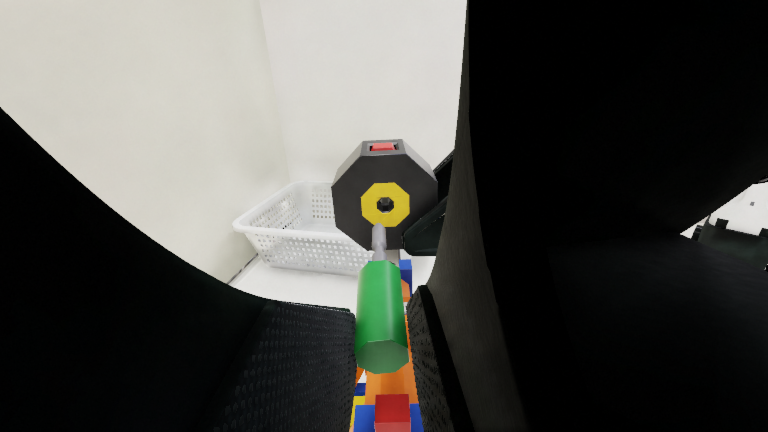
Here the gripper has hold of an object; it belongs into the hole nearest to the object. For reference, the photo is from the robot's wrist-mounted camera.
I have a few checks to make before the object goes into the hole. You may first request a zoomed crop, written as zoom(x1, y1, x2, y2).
zoom(310, 170, 410, 270)
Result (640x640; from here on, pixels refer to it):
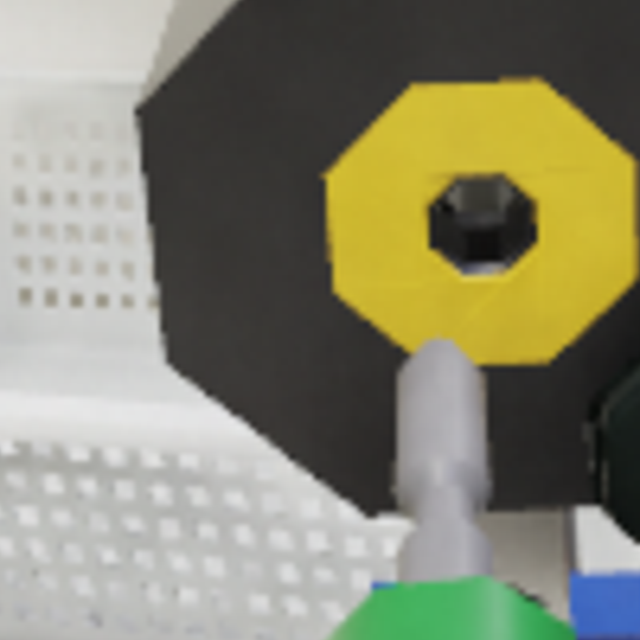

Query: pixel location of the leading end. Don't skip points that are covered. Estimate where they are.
(439,353)

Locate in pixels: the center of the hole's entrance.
(483,227)

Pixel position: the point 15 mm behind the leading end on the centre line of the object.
(442,483)

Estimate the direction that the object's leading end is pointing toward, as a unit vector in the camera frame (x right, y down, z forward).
[-0.03, -0.53, 0.85]

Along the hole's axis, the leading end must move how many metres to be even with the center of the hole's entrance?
0.0077 m

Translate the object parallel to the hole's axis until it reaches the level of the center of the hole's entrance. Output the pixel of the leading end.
(438,305)

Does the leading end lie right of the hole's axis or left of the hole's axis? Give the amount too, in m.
0.0035 m left

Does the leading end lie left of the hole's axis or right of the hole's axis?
Left

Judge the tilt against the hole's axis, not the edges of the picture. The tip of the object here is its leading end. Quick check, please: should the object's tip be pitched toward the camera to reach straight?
No

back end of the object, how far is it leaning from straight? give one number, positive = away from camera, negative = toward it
+6.8°

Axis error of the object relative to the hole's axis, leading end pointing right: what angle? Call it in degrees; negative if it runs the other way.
-0.2

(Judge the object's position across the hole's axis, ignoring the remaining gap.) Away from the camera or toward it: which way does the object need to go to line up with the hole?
toward

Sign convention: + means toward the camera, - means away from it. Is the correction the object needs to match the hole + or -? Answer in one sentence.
The correction is +.
